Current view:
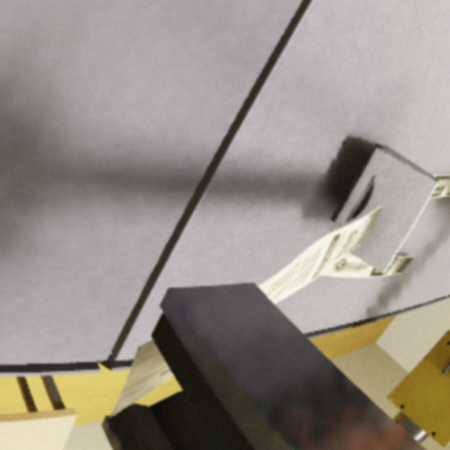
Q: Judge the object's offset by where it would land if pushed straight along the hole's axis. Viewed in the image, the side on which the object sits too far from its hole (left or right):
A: Right
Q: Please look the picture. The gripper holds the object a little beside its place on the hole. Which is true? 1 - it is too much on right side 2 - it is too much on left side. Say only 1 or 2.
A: 1
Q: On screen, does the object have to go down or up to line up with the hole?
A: Up
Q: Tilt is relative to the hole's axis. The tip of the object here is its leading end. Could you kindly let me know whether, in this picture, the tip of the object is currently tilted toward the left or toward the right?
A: The tip is tilted toward the right.
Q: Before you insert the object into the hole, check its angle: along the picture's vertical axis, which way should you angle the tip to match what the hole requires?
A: Down
